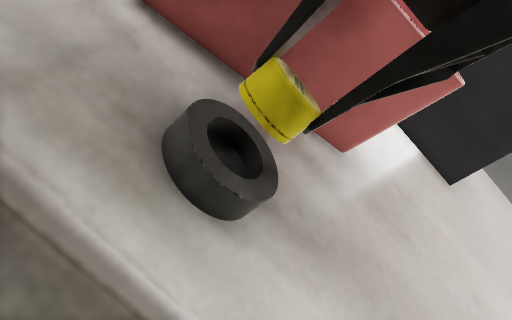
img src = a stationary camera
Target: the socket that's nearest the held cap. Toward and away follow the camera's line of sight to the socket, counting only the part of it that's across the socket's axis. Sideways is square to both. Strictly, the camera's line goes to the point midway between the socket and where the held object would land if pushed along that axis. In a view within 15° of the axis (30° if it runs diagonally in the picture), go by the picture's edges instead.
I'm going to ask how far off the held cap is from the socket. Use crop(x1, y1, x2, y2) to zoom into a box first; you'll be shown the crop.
crop(120, 30, 300, 210)
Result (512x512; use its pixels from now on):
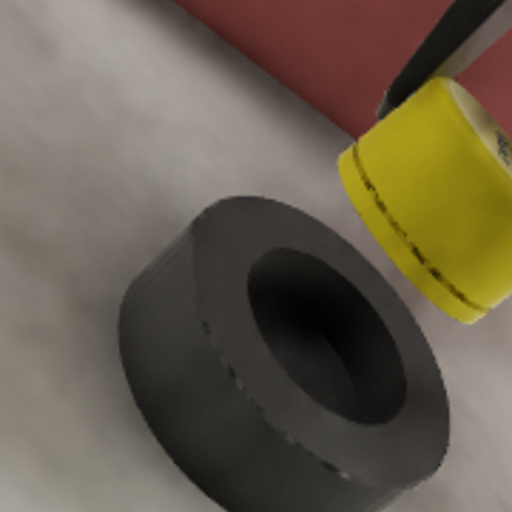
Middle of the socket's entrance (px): [330, 334]
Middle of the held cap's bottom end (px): [408, 239]
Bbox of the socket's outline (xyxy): [247, 247, 406, 425]
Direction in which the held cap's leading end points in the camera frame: [-0.75, 0.58, 0.31]
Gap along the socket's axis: 25 mm
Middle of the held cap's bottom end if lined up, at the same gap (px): [436, 247]
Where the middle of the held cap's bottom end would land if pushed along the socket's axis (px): [301, 329]
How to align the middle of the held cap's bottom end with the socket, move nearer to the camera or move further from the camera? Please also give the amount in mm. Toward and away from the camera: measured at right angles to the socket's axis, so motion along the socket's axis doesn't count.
Further, 6 mm
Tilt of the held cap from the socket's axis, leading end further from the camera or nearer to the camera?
Nearer
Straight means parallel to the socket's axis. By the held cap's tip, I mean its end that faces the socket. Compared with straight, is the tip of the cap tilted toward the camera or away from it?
The tip is tilted 12° toward the camera.
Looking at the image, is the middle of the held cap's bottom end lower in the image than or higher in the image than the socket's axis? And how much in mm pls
Higher, 4 mm
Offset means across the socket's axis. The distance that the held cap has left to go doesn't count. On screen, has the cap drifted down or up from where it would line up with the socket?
Up
